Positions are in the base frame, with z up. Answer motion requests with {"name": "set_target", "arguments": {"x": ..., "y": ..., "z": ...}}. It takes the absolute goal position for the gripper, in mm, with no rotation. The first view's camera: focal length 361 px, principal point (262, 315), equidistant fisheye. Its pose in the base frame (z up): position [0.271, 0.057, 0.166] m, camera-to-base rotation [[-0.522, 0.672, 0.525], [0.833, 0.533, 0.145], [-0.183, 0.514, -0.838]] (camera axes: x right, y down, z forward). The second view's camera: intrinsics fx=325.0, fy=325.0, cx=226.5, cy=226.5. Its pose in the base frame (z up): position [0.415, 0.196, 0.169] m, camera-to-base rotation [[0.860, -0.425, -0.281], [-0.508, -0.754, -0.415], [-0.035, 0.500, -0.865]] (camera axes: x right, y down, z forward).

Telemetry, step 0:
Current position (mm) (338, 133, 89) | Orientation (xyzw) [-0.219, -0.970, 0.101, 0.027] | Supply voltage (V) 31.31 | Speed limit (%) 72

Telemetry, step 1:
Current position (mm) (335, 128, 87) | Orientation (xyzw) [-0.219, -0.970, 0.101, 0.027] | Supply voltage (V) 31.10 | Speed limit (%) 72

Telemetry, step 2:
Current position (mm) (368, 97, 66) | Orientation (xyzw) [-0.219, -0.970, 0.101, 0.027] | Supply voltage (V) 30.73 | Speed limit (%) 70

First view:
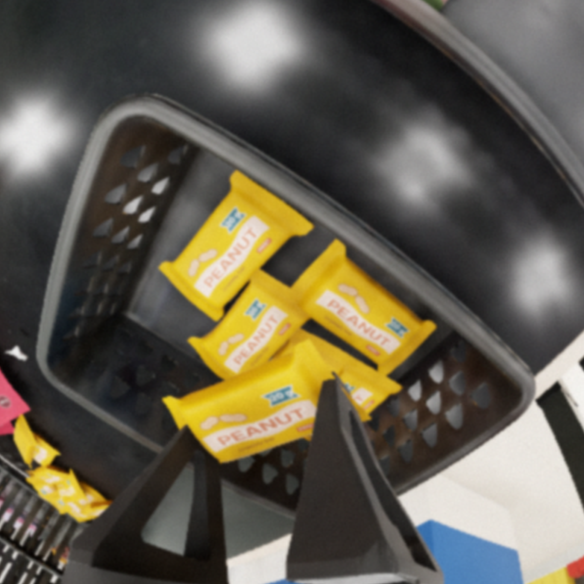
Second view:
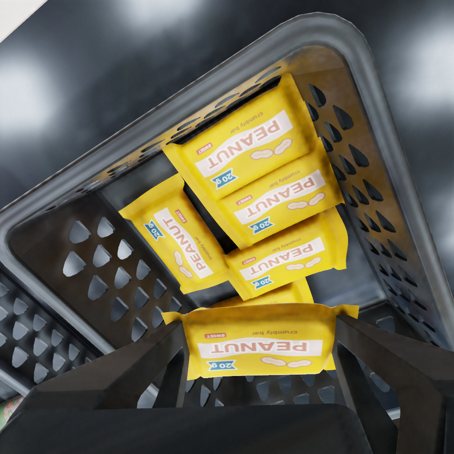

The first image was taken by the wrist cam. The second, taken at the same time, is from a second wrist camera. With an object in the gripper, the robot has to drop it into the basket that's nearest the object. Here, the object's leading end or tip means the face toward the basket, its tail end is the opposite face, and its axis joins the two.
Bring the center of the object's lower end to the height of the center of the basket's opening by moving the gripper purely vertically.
{"name": "set_target", "arguments": {"x": 368, "y": 97, "z": 63}}
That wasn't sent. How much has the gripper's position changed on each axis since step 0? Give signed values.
(30, -36, -23)
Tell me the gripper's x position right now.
368 mm
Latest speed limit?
70%
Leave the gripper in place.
{"name": "set_target", "arguments": {"x": 368, "y": 97, "z": 66}}
